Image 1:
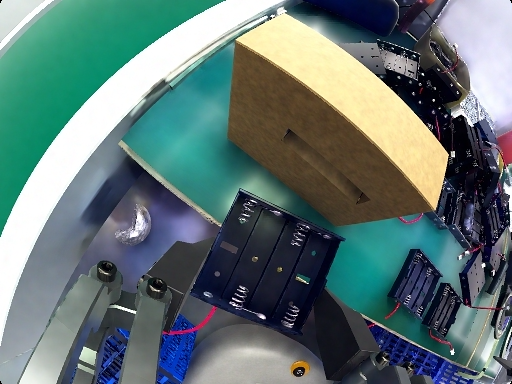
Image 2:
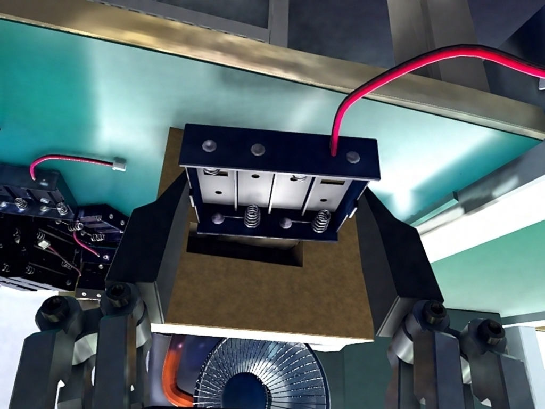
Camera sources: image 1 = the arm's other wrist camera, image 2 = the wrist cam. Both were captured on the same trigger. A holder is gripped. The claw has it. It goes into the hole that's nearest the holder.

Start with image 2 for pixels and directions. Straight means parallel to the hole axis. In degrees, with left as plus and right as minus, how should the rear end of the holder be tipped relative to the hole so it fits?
-13.7°

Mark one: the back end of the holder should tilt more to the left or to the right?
right

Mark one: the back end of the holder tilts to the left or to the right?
left

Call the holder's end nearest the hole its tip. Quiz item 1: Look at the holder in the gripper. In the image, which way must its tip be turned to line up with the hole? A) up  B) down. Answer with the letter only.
A

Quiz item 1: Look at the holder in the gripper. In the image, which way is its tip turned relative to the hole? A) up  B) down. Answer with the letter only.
B
